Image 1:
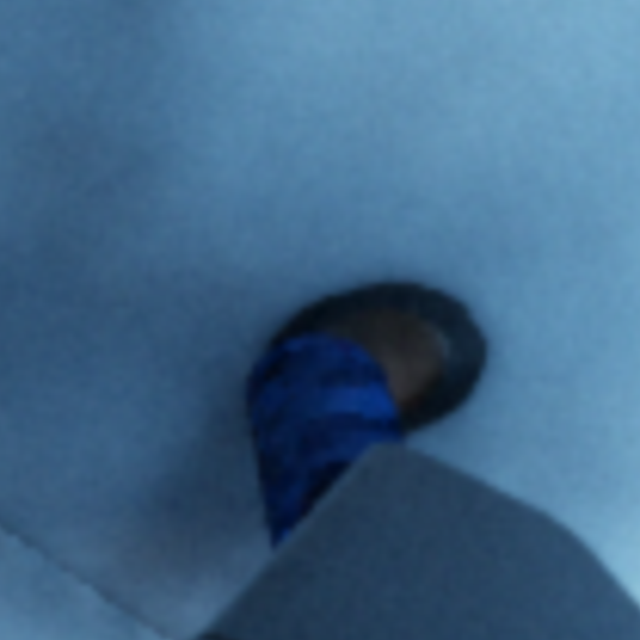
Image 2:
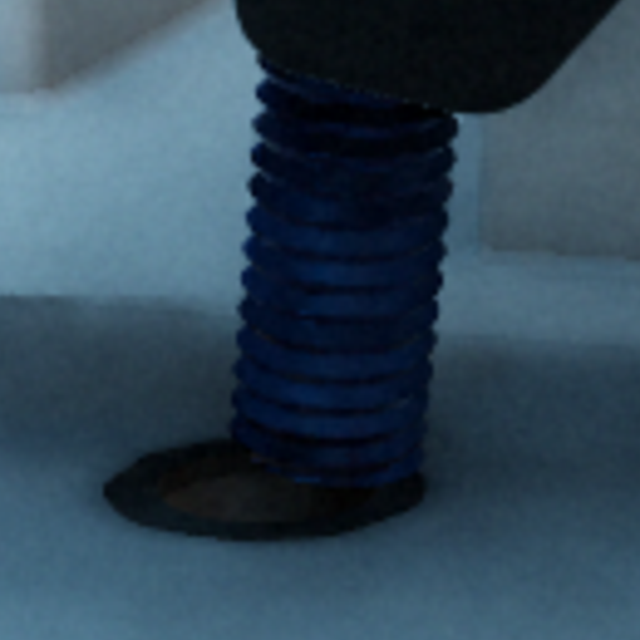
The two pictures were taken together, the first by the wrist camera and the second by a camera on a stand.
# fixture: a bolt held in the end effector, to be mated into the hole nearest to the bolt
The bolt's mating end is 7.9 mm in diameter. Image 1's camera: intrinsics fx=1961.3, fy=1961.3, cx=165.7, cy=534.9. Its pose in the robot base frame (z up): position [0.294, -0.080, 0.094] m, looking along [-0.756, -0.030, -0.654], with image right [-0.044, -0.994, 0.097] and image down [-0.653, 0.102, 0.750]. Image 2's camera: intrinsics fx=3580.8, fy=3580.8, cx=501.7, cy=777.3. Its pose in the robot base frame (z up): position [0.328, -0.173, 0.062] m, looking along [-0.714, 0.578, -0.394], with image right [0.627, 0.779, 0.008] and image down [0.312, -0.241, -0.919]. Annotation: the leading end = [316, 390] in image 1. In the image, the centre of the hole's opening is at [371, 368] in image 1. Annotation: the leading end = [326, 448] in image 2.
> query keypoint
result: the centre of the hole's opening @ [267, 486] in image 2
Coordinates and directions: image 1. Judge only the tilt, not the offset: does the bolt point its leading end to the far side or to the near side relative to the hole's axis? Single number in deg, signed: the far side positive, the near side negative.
+8
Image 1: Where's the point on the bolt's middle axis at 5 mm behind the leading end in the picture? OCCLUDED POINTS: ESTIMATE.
[328, 445]
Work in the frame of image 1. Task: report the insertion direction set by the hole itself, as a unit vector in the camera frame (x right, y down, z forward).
[-0.10, -0.75, 0.65]
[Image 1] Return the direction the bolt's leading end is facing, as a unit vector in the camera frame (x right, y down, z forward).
[-0.07, -0.65, 0.75]
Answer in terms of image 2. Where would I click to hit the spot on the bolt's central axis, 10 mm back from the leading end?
[347, 213]
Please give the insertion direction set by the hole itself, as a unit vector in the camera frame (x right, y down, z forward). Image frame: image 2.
[-0.01, 0.92, 0.39]
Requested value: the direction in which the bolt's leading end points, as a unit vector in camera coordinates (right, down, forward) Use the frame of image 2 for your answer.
[-0.11, 0.87, 0.48]
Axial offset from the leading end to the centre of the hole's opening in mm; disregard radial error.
0.8 mm
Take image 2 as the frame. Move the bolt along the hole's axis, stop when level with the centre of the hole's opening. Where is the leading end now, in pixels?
[326, 467]
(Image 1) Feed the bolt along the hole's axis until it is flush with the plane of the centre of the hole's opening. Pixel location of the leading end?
[314, 379]
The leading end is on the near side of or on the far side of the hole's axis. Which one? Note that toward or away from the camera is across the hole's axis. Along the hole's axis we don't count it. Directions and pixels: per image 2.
Far side
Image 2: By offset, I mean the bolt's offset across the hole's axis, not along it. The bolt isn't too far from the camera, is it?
Yes, it is.
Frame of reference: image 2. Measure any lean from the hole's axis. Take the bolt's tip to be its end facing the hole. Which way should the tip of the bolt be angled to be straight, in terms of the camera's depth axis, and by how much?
Toward the camera, 6°
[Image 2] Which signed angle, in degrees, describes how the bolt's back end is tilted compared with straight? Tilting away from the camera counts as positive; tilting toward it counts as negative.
-6°
